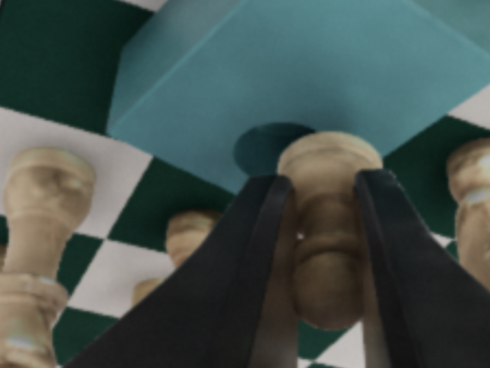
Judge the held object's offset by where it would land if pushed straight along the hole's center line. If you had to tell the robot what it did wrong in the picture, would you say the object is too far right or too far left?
I'd say it's too far right.

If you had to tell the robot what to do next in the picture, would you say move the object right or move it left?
I'd say move it left.

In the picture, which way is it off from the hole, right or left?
right

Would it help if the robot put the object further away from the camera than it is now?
Yes

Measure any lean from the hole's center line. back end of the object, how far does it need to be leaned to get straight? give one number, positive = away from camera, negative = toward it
+9°

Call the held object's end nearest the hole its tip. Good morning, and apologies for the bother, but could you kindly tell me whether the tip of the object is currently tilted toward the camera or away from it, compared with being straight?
Away
